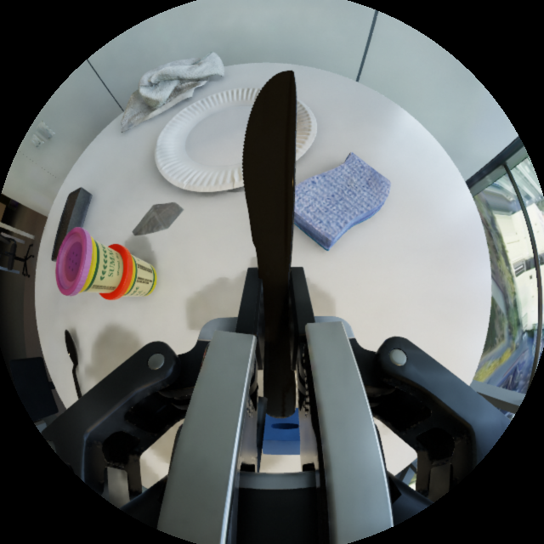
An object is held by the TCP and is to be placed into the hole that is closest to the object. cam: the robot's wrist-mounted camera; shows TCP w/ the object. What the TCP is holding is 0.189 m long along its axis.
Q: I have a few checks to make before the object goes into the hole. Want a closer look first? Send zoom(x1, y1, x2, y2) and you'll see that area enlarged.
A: zoom(210, 340, 330, 460)
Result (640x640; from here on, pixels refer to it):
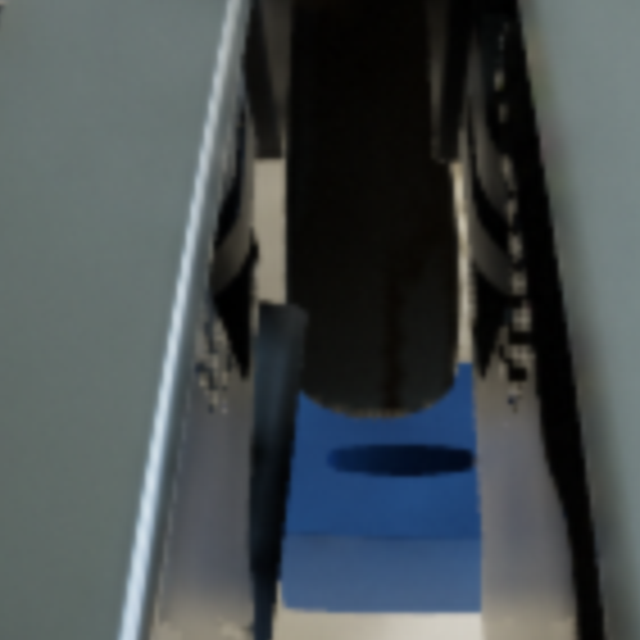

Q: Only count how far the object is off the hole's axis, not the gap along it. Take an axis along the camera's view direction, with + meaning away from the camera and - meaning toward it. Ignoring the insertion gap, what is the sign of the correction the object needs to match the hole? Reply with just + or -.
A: +

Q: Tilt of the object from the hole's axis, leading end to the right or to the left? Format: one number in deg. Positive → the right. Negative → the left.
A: 1

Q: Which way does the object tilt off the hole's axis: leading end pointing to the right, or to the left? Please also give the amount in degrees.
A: right, 1°

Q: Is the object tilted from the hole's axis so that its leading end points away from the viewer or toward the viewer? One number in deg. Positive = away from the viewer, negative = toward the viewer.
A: 1
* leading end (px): x=374, y=413
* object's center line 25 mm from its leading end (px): x=374, y=307
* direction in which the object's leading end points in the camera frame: [0.03, 0.96, 0.29]
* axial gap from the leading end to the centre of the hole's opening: 27 mm
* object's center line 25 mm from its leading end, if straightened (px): x=377, y=305
